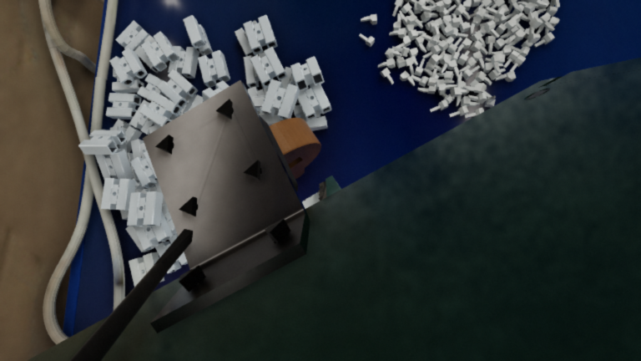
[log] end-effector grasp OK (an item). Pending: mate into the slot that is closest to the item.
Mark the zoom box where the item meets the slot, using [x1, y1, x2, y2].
[250, 120, 350, 220]
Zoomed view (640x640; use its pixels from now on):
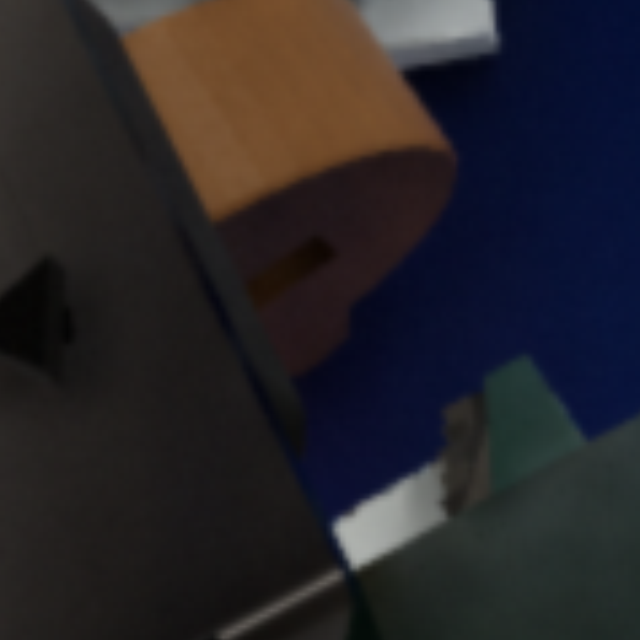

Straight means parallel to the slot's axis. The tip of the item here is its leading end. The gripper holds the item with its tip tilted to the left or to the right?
The tip is tilted to the right.

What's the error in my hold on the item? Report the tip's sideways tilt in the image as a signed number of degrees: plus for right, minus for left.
5°

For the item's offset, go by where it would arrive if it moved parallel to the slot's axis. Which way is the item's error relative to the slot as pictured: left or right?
Right

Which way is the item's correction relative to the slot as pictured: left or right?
Left

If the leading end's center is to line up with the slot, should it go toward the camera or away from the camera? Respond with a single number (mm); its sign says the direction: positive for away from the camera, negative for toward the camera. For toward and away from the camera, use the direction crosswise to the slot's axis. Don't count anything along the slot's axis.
5.2

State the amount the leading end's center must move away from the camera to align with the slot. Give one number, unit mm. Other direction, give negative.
5.2

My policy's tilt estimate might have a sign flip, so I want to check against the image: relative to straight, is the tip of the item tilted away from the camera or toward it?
The tip is tilted away from the camera.
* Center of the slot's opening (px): (228,313)
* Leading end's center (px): (384,504)
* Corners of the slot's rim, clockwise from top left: (112,375), (317,234), (339,254), (143,388)
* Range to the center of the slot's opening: 18.6 cm
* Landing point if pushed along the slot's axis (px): (242,284)
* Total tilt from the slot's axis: 9°
